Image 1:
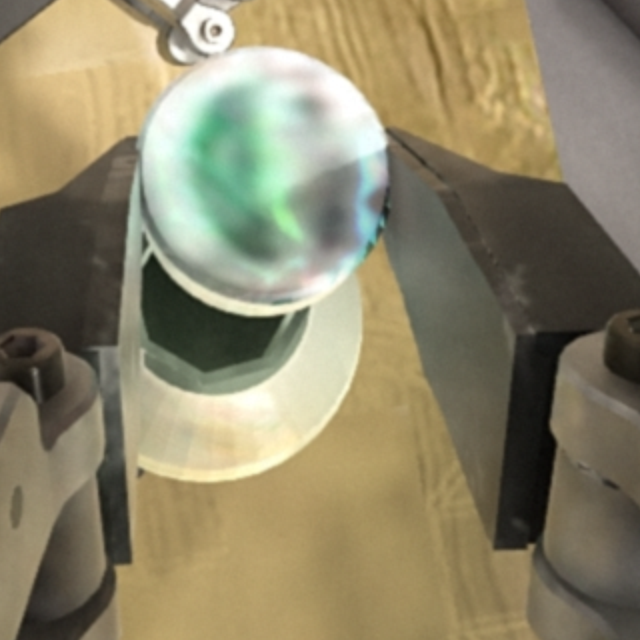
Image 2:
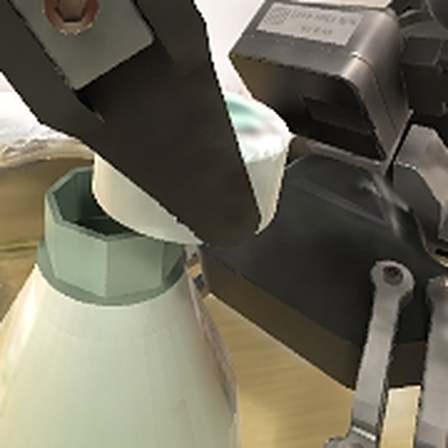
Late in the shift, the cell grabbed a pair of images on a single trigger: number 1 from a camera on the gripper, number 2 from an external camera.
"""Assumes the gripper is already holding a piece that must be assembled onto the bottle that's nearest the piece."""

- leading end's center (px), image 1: (256, 196)
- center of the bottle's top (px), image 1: (216, 287)
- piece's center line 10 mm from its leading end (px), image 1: (262, 179)
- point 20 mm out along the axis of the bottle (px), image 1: (226, 274)
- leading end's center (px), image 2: (182, 192)
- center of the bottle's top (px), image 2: (114, 197)
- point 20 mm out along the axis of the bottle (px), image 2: (116, 93)
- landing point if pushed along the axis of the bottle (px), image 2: (181, 212)
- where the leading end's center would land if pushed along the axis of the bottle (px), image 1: (254, 201)
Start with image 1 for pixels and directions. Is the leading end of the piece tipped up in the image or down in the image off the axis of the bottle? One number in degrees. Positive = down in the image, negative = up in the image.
+3.1
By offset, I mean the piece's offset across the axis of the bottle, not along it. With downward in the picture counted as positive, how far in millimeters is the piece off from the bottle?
-11.2 mm
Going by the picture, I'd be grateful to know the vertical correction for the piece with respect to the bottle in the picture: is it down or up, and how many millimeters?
Down, 11.2 mm
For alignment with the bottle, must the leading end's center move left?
yes
